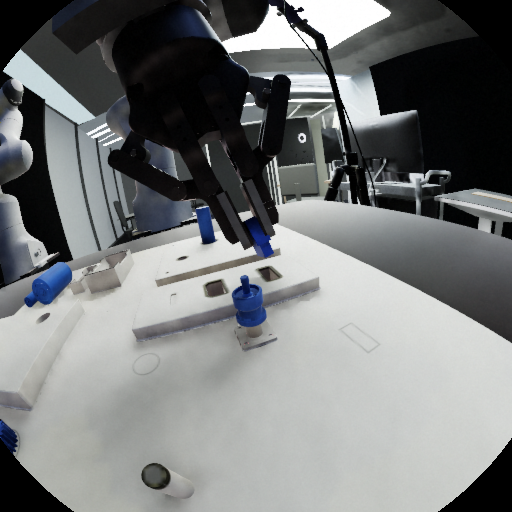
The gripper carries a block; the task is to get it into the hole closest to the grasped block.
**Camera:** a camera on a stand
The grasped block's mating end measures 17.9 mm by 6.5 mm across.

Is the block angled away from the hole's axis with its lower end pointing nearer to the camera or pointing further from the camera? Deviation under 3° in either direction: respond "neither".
nearer
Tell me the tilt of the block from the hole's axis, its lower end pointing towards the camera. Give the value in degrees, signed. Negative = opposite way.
9
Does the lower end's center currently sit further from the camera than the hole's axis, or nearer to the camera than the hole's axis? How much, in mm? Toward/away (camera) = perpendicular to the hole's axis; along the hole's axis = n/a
0 mm
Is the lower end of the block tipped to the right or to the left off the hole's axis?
right
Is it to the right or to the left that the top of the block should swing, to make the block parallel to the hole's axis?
right
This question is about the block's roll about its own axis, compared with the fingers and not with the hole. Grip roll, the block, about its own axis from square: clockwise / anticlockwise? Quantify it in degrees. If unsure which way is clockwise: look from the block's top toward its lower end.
anticlockwise, 11°
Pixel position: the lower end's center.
[265, 254]
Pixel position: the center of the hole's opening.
[268, 273]
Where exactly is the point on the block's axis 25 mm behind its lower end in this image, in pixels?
[249, 219]
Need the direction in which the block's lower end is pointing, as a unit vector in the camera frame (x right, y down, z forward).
[0.43, 0.89, 0.17]
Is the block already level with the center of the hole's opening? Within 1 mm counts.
no
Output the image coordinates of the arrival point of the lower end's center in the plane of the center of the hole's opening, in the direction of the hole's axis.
[268, 273]
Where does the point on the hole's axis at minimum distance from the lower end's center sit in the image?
[265, 254]
